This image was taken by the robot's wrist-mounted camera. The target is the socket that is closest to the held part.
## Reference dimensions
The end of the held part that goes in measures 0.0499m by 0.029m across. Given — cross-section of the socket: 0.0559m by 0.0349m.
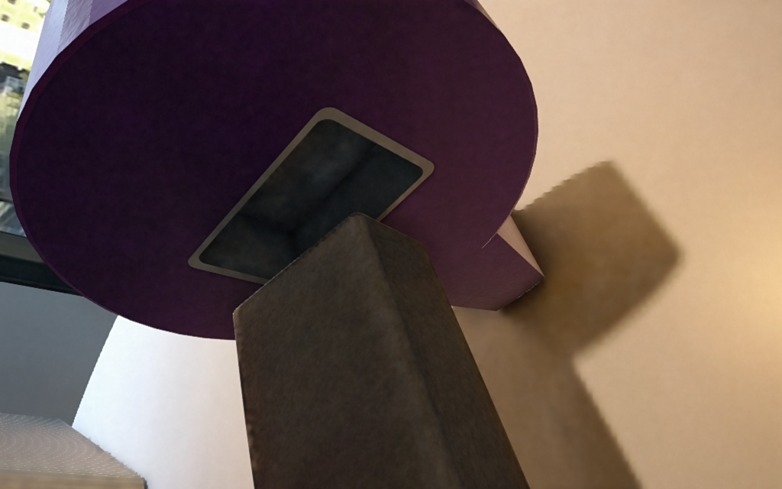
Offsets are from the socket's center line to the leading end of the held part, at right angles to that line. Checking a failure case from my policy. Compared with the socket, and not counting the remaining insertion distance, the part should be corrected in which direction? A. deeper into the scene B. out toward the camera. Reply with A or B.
B
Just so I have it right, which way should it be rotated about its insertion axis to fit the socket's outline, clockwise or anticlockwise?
Anticlockwise
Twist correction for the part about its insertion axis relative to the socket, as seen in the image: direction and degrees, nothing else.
counterclockwise 5°
